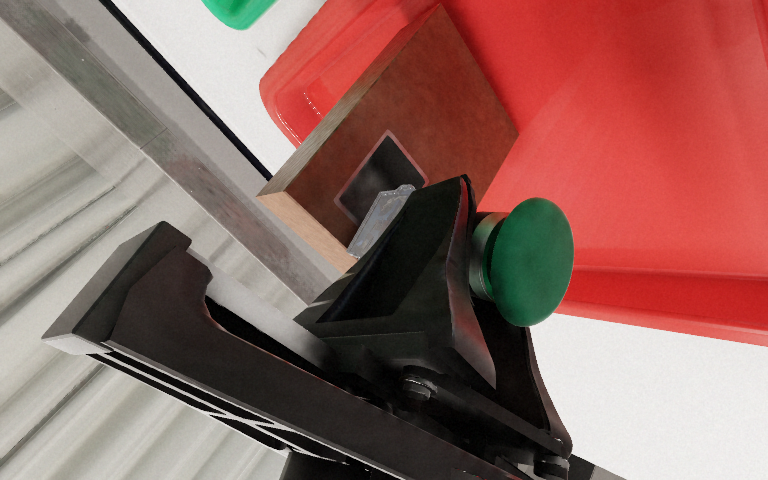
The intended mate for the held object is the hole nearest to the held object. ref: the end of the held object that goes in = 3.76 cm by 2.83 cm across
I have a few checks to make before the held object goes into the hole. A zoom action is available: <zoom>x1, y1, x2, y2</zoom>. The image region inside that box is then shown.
<zoom>270, 80, 570, 380</zoom>
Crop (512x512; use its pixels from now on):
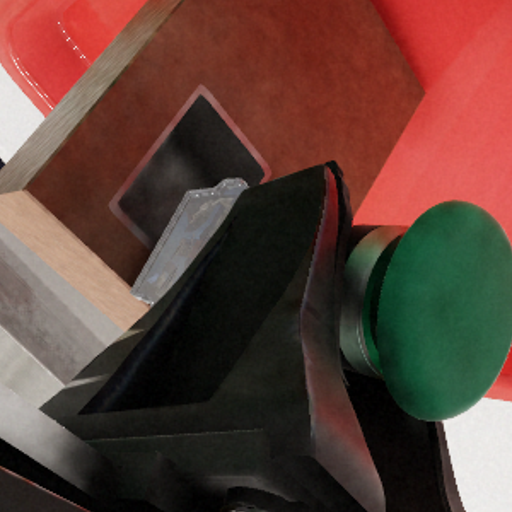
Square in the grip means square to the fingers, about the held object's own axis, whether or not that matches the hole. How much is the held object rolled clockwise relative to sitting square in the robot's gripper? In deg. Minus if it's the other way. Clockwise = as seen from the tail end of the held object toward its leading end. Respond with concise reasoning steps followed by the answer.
Across its leading end, its midline runs from (167, 322) to (223, 221)
Square in the fingers, that would run from (163, 318) to (226, 225)
So it's rolled about 6° counterclockwise
=> -6
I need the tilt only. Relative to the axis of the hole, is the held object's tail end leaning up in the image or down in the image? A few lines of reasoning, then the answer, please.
Leading end at (196, 270)
50 mm back along its center line: (352, 295)
If it were straight, that would be at (350, 275)
The difference has a component of 19.8 px down in the image
At about 5.16 px/mm, that's 19.8 / 5.16 = 3.8 mm
Its tail end leans asin(3.8 / 50) = 4° that way, so its leading end points up in the image
=> Down
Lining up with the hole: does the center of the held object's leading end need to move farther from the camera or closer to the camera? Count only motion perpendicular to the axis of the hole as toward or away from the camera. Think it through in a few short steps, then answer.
Leading end at (196, 270), hole at (197, 187)
Gap along the axis ≈ 1.6 mm
Pushed straight in, it lands at (192, 270)
Its miss has a component of 9.0 px closer to the camera
Scale that way ≈ 3.15 px/mm
Offset = 9.0 / 3.15 = 2.9 mm
=> Farther
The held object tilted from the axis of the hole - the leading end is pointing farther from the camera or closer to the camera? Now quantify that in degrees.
Closer, 1°
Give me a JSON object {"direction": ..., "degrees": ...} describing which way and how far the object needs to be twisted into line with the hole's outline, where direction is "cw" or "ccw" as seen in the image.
{"direction": "cw", "degrees": 8}
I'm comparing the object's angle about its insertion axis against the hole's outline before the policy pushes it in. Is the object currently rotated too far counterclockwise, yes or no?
Yes.
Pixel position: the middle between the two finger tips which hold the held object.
(345, 224)
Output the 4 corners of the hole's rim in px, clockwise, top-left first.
(201, 92), (266, 173), (193, 283), (115, 204)
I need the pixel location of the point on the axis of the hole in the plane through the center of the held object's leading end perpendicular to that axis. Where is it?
(201, 187)
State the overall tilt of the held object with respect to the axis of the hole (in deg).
4°
